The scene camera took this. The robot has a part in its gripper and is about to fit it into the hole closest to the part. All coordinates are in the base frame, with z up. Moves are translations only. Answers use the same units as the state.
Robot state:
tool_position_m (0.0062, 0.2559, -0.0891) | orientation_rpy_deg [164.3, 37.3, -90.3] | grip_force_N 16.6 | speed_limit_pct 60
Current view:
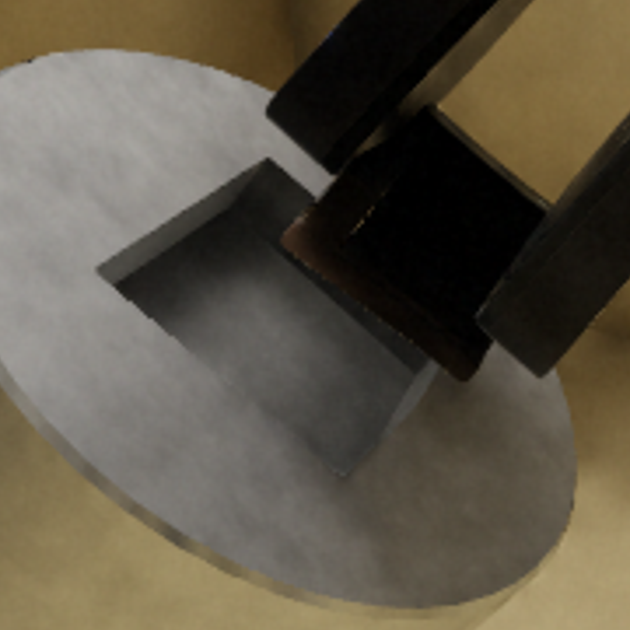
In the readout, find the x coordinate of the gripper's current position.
0.0062 m
